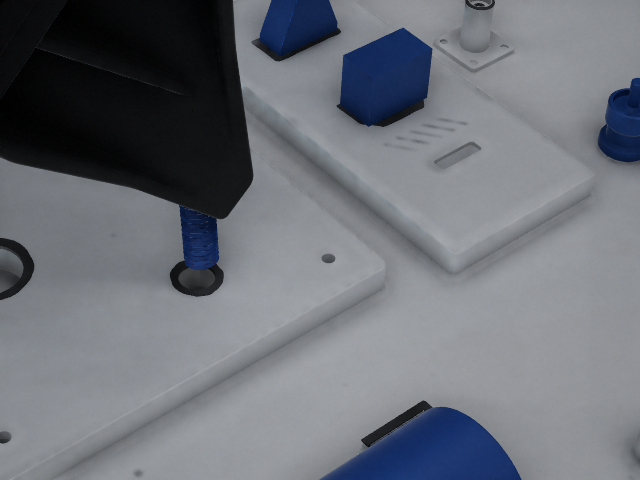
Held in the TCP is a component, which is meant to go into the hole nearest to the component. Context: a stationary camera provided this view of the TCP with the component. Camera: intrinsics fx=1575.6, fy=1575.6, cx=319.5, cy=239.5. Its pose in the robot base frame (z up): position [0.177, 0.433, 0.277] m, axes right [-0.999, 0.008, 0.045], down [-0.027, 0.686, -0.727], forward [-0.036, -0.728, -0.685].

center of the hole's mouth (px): (196, 276)
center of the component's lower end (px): (201, 259)
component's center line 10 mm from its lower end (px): (199, 224)
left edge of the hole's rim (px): (177, 276)
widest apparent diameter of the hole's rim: 38 px
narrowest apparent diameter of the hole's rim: 26 px
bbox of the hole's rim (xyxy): [178, 263, 215, 289]
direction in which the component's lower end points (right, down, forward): [0.01, 0.81, 0.59]
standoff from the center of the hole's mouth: 9.9 mm
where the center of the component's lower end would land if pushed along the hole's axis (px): (201, 289)

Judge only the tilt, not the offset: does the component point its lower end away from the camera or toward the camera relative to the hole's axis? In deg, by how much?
7 deg toward

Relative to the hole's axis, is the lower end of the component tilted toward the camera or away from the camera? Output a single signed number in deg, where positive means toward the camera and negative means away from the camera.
7

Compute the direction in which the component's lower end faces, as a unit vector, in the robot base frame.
[-0.05, 0.12, -0.99]

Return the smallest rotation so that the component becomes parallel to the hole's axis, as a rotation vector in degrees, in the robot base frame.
[-7, -3, 0]

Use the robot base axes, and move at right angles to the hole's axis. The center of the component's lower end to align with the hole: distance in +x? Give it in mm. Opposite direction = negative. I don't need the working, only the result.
1.4

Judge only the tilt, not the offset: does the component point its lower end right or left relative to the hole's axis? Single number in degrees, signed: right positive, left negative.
3

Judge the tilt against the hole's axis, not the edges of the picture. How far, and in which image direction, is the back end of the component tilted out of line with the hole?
3° to the left

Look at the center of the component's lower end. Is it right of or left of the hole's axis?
right

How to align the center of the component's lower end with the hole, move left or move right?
left

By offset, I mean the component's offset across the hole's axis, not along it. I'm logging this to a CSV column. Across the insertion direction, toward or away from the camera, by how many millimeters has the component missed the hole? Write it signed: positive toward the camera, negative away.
4.4

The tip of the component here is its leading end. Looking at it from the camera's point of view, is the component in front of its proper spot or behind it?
front
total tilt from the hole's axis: 8 deg
